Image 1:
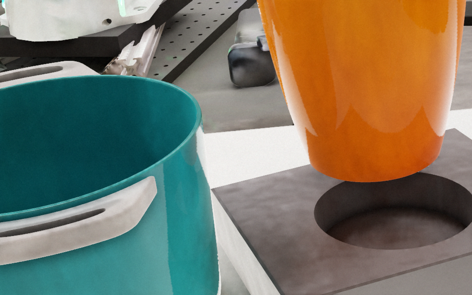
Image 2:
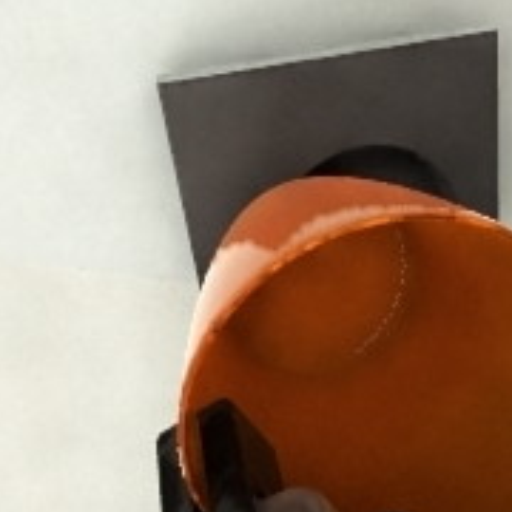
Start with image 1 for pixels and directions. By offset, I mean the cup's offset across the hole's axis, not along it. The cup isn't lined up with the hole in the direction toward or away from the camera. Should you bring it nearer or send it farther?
Nearer
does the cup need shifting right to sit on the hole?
yes
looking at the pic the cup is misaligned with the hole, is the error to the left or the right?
to the left
